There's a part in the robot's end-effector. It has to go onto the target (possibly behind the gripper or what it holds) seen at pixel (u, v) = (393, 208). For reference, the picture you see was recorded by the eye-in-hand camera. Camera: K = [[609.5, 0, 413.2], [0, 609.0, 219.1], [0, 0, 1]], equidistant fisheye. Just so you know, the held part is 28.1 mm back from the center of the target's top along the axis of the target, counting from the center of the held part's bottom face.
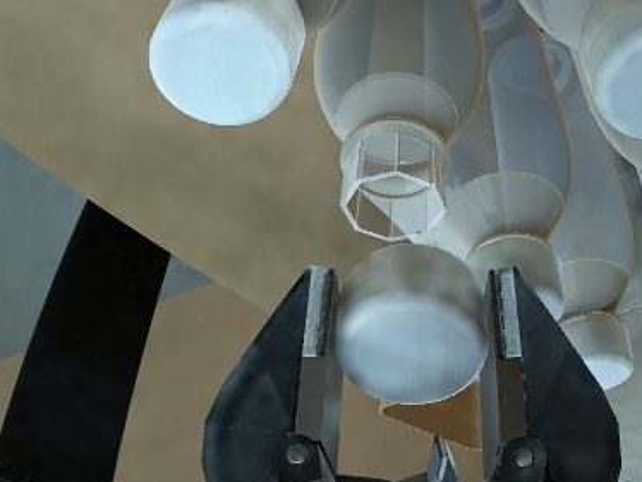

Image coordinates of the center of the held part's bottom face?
[412, 302]
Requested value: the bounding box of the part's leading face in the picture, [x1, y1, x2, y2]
[340, 241, 483, 354]
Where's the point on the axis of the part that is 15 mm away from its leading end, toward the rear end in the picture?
[411, 346]
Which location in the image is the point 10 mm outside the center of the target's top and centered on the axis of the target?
[391, 239]
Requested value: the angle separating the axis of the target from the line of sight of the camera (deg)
49 degrees
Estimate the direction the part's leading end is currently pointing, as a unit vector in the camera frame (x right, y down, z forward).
[0.01, -0.50, 0.87]
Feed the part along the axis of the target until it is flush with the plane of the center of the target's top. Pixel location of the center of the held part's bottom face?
[413, 208]
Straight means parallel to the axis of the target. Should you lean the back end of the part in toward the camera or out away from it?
away
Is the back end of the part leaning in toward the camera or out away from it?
toward
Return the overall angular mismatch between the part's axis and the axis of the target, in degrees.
19 degrees
